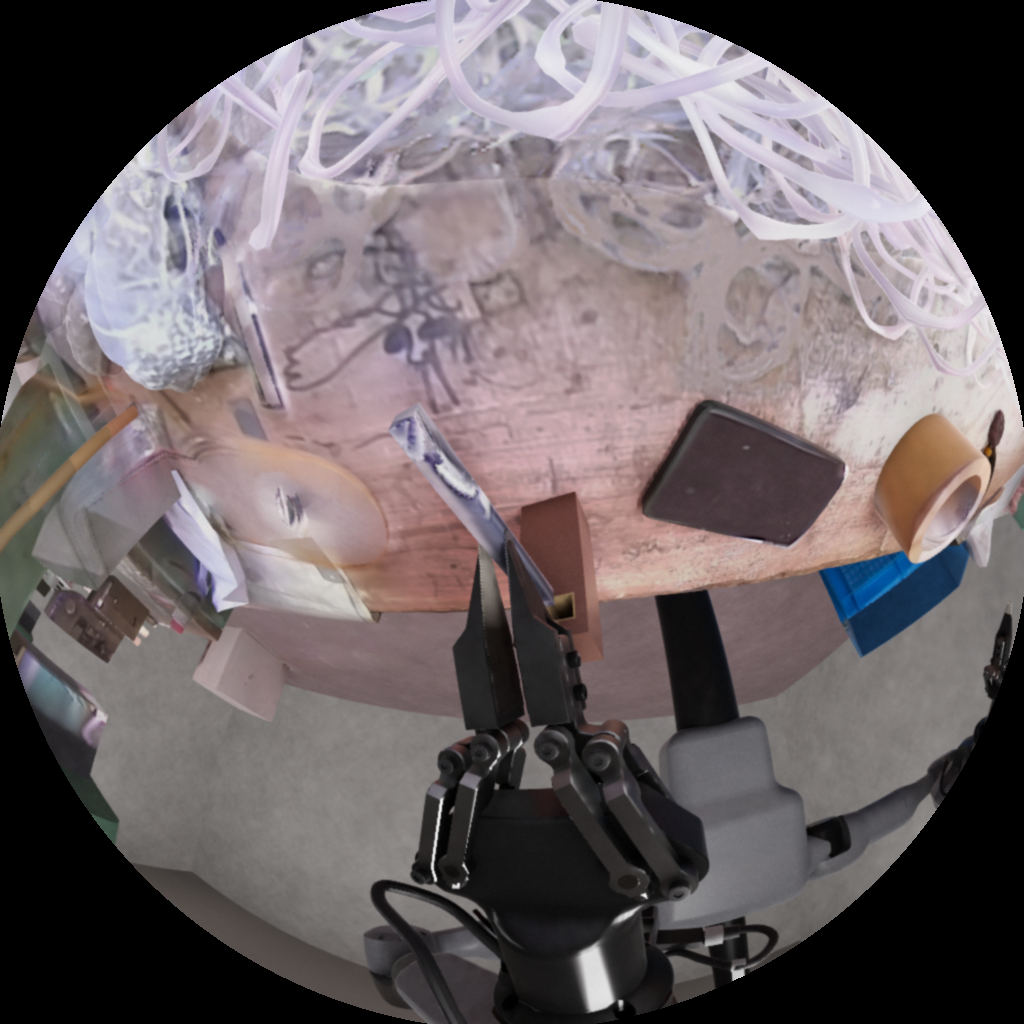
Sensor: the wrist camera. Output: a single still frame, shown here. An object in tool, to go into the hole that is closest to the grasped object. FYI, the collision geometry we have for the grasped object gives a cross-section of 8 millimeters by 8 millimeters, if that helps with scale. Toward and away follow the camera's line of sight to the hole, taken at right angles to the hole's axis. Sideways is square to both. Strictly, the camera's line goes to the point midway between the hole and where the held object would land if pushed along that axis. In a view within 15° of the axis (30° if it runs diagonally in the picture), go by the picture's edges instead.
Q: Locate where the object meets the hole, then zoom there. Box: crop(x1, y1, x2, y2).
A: crop(500, 550, 600, 650)
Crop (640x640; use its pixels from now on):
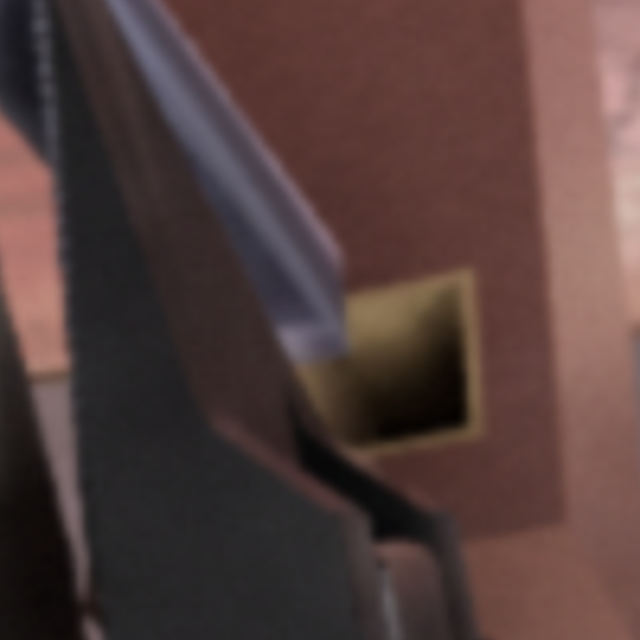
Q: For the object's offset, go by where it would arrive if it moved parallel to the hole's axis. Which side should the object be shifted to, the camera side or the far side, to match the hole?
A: The camera side, 5 mm.
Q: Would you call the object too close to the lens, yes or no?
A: No
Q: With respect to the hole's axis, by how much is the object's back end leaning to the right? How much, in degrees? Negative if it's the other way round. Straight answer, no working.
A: -3
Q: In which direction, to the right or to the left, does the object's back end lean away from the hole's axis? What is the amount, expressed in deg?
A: Left, 3°
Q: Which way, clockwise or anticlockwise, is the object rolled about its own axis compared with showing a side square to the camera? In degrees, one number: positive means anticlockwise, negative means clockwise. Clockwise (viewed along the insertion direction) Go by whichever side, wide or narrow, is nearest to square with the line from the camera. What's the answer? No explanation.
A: -28
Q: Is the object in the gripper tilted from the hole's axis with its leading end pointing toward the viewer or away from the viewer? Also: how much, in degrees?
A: Away, 2°
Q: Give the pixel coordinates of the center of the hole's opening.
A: [383, 369]
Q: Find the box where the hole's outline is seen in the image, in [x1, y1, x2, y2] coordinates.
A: [302, 282, 469, 458]
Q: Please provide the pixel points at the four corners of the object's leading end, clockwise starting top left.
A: [229, 282], [340, 250], [350, 353], [235, 384]
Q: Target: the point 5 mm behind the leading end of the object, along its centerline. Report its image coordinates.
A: [259, 280]
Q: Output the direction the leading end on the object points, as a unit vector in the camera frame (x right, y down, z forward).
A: [0.44, 0.64, 0.63]
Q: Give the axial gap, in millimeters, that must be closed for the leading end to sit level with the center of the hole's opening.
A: 4 mm
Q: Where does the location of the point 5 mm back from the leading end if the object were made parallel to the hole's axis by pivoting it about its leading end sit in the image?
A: [261, 277]
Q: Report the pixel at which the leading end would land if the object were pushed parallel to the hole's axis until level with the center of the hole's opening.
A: [310, 350]
